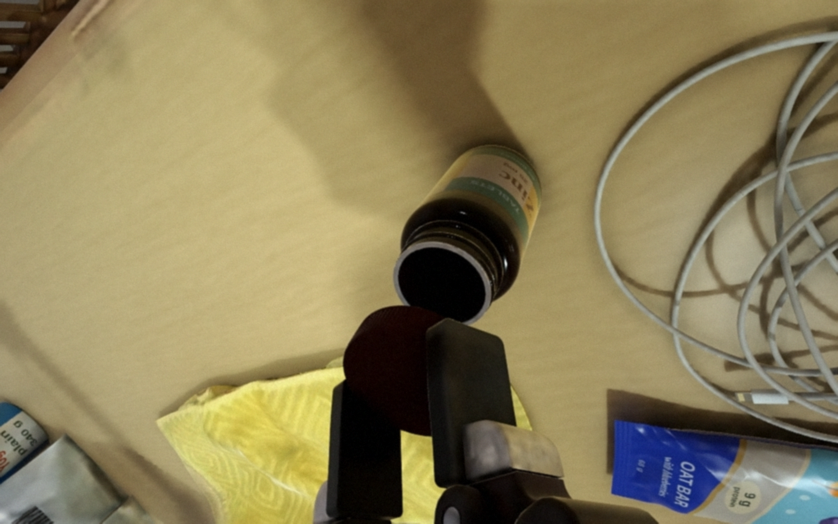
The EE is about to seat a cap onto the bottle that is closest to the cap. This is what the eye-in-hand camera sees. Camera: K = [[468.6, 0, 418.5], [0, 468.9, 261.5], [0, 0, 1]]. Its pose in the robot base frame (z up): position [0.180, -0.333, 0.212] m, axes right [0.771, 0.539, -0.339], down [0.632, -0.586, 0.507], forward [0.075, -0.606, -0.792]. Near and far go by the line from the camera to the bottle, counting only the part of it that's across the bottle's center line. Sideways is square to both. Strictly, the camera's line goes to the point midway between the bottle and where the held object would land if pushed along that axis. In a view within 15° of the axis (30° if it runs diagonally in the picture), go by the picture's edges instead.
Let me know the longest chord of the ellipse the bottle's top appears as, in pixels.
103 px

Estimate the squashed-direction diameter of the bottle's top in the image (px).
80 px

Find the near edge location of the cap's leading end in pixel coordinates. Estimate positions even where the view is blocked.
(444, 316)

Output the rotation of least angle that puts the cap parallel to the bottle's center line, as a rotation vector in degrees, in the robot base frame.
[-1, 0, 0]

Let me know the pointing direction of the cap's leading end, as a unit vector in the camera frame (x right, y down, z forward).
[0.35, -0.52, 0.78]

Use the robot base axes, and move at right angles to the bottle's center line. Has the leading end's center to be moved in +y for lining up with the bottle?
Yes

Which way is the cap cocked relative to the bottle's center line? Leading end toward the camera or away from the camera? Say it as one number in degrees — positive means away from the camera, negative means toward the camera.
-1

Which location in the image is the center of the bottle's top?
(440, 287)

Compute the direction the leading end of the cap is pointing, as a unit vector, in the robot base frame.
[0.00, 0.02, -1.00]

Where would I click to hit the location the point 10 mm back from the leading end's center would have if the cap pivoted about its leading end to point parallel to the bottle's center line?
(407, 385)

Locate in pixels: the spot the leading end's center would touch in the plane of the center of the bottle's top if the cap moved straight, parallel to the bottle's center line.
(448, 303)

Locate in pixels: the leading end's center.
(419, 361)

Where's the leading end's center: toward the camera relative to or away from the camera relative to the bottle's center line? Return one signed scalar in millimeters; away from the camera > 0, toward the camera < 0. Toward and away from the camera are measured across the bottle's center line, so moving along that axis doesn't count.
4

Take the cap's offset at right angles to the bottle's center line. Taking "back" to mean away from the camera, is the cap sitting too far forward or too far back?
too far back

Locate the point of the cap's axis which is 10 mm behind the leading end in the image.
(407, 385)

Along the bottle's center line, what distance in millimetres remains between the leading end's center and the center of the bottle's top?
30 mm

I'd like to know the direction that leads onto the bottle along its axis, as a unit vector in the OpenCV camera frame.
[0.34, -0.51, 0.79]

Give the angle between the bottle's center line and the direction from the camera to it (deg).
39°
